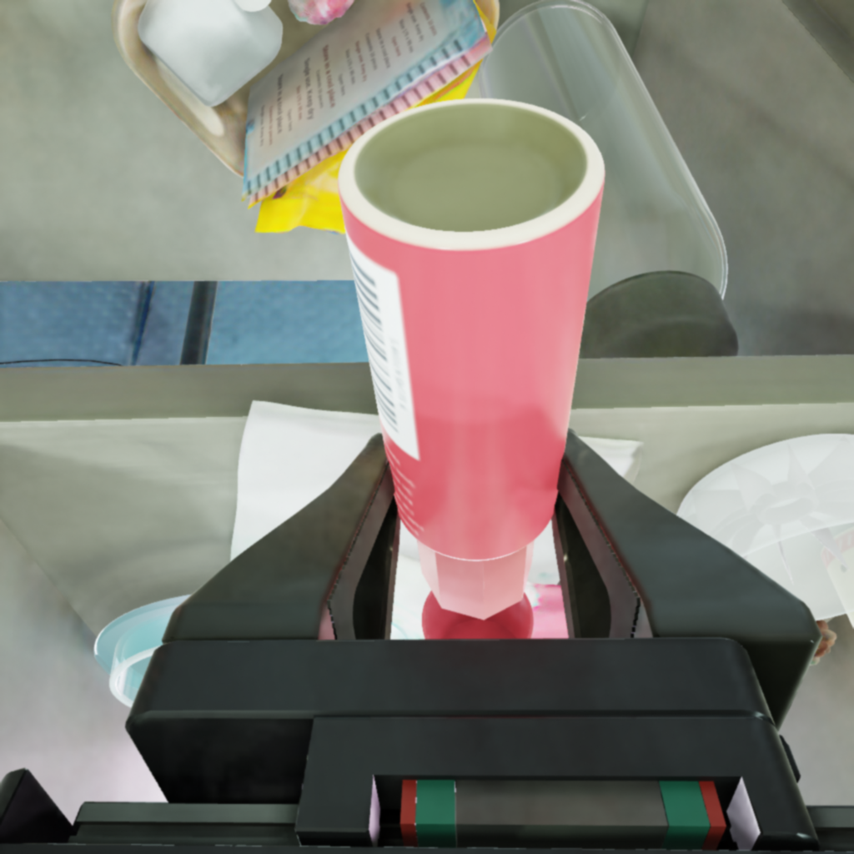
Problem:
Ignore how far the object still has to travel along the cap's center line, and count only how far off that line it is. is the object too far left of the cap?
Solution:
no

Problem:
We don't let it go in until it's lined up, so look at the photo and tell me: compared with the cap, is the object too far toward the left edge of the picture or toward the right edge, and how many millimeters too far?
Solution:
Toward the right edge, 0.6 mm

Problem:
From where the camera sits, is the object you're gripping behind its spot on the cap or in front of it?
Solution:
In front
